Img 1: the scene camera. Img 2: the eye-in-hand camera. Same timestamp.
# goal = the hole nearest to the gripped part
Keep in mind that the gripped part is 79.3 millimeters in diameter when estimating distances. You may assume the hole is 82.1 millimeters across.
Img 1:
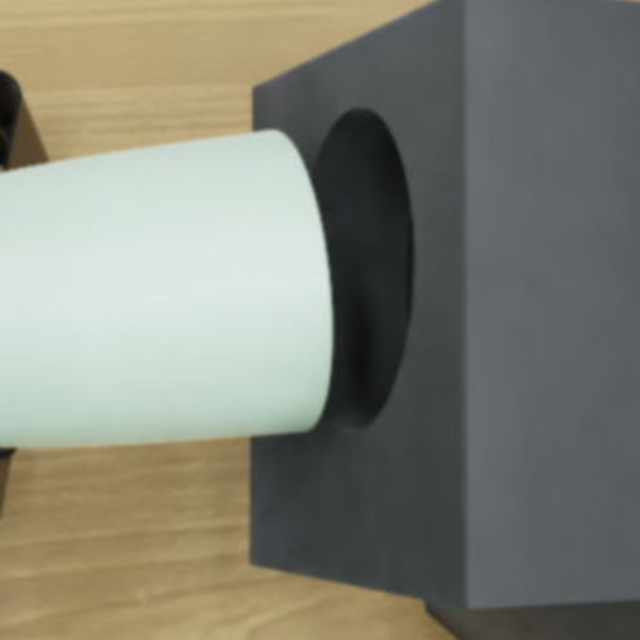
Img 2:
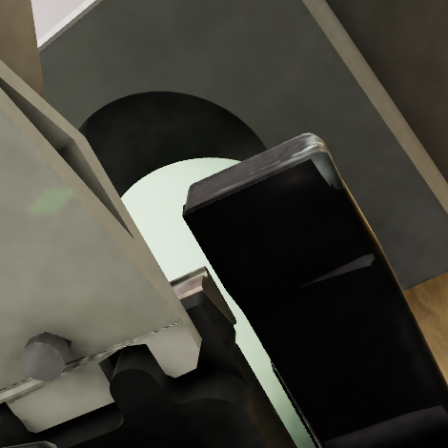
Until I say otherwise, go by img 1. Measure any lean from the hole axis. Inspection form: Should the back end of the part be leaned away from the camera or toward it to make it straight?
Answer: The back end should be leaned 4° toward the camera.
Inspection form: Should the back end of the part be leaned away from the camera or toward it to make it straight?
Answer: The back end should be leaned 4° toward the camera.
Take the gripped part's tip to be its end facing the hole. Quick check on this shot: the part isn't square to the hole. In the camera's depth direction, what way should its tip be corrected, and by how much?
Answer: Away from the camera, 4°
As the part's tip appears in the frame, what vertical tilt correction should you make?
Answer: Tip tilted down
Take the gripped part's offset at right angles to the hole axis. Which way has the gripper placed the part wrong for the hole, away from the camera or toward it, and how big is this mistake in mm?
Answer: Away from the camera, 25 mm.
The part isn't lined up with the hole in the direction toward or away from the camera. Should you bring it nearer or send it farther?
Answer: Nearer
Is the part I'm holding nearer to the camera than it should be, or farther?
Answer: It's farther than it should be.
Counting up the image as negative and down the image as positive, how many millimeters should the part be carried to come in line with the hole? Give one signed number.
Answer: -3 mm
